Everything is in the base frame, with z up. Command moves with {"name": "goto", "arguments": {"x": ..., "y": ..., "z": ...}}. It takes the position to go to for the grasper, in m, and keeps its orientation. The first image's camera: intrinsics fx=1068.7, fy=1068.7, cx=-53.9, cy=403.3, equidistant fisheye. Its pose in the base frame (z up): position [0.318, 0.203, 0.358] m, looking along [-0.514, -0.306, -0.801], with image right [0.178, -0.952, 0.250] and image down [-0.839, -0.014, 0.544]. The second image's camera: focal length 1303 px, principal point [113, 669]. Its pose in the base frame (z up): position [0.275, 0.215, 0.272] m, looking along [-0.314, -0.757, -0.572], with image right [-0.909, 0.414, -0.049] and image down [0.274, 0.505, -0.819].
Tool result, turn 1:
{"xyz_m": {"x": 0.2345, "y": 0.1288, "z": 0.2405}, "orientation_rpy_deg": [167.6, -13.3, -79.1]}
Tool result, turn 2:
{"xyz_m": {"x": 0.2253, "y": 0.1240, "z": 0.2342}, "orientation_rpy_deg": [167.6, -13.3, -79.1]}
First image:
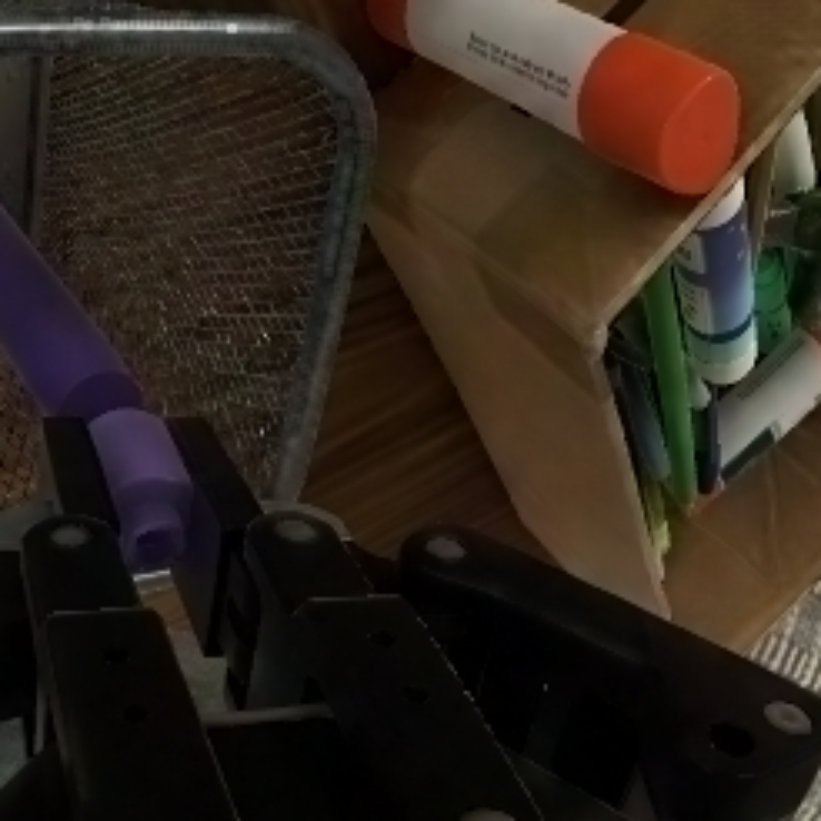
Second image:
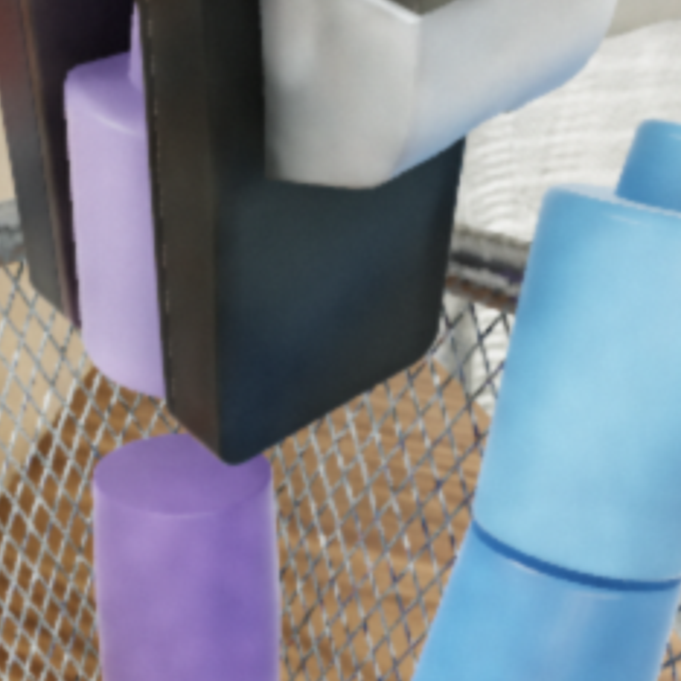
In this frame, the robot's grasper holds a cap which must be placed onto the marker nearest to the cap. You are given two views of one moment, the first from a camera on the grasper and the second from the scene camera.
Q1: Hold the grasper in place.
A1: {"name": "goto", "arguments": {"x": 0.2253, "y": 0.1240, "z": 0.2342}}
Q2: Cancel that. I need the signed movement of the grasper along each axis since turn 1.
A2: {"x": -0.0092, "y": -0.0048, "z": -0.0063}
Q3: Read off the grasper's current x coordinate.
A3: 0.2253 m
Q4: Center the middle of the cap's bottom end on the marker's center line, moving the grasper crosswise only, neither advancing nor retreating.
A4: {"name": "goto", "arguments": {"x": 0.2251, "y": 0.1234, "z": 0.2342}}
